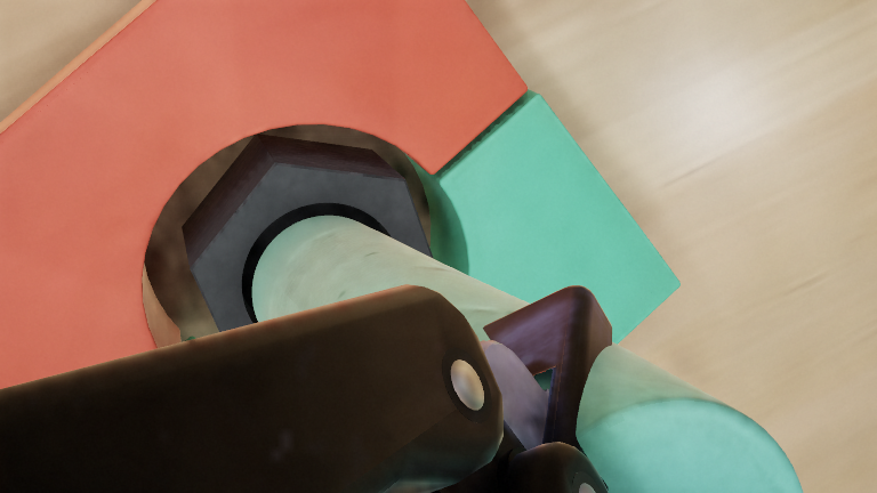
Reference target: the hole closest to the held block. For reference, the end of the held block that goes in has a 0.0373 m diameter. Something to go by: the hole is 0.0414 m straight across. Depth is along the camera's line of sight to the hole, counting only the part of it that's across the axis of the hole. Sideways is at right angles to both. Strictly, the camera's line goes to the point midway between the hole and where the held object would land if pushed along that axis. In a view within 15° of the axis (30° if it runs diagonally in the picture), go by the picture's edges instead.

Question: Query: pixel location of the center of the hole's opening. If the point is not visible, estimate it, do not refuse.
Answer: [323, 281]
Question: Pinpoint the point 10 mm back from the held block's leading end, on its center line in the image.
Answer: [334, 296]
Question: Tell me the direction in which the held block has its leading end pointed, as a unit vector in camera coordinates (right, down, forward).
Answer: [-0.33, -0.15, 0.93]
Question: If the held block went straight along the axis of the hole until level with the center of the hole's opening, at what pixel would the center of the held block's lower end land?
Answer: [321, 281]
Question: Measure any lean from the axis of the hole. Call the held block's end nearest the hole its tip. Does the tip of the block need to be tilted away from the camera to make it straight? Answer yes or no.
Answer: no
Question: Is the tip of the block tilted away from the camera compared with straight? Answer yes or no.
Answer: yes
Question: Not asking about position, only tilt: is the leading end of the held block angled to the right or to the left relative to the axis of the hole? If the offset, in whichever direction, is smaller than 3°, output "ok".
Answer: left
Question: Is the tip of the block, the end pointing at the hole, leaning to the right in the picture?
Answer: No
